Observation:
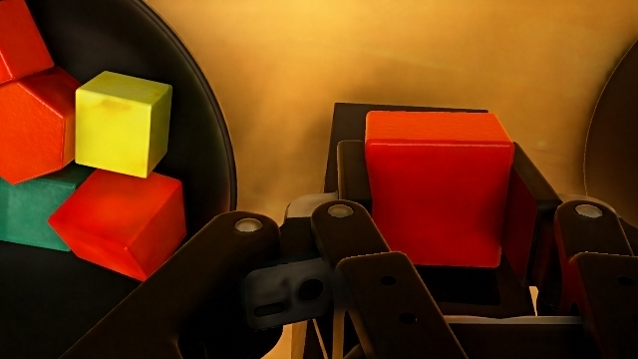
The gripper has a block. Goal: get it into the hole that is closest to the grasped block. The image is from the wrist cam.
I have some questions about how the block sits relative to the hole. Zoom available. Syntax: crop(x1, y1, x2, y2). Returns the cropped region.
crop(270, 30, 580, 340)
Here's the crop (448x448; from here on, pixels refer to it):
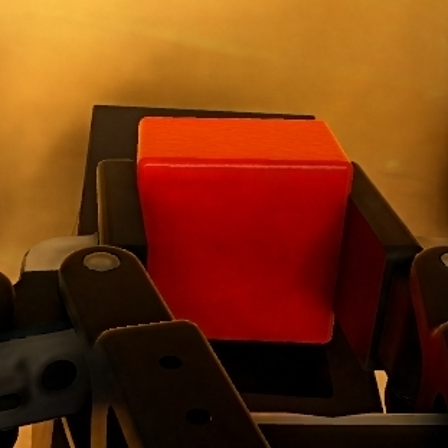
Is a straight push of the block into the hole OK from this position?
Not yet. Swing the block's rear end 5 deg right and 16 deg towards the camera, pivoting on its leading end. Then push it straight in.
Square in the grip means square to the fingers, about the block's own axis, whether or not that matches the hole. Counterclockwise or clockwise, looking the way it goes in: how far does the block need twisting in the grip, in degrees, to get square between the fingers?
counterclockwise, 4 degrees
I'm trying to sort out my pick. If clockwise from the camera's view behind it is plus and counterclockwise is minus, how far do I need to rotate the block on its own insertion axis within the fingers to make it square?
-4°
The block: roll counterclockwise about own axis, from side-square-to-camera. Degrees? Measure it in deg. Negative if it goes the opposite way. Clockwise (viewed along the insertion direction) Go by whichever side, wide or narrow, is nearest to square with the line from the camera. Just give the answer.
6
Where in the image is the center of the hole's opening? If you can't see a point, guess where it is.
[219, 331]
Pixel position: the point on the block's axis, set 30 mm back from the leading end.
[236, 165]
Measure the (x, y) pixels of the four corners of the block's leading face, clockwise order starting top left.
[135, 276], [309, 281], [332, 346], [133, 338]
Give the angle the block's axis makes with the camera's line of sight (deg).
61 deg
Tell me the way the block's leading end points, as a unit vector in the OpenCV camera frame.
[0.01, 0.92, 0.40]
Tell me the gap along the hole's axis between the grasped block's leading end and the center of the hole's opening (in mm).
6.8 mm
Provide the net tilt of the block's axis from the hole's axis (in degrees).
17 deg
